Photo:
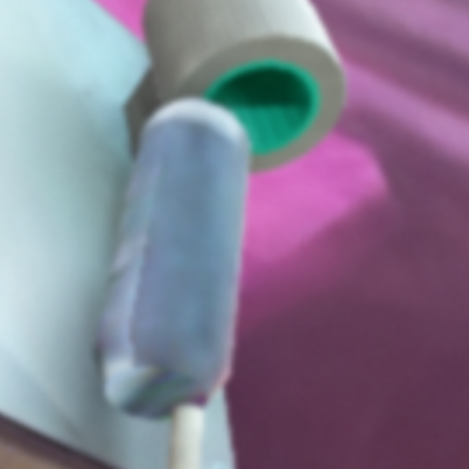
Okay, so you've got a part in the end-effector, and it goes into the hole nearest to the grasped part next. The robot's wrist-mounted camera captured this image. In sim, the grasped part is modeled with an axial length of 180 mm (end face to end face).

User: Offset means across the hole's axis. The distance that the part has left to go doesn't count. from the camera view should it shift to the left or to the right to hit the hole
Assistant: to the right

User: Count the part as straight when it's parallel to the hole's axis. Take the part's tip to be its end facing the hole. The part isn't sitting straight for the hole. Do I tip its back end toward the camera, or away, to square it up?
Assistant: Away

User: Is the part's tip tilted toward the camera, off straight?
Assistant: No.

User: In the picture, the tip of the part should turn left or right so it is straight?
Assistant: left

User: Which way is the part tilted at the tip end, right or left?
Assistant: Right
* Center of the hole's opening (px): [259, 110]
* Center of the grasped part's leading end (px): [197, 130]
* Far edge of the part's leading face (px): [208, 163]
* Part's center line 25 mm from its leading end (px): [186, 219]
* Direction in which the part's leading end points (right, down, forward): [0.14, -0.64, 0.76]
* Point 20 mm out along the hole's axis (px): [285, 179]
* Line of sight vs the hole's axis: 45°
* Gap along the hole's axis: 1.8 mm
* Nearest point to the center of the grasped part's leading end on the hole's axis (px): [261, 115]
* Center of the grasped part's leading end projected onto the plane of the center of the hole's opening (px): [195, 124]
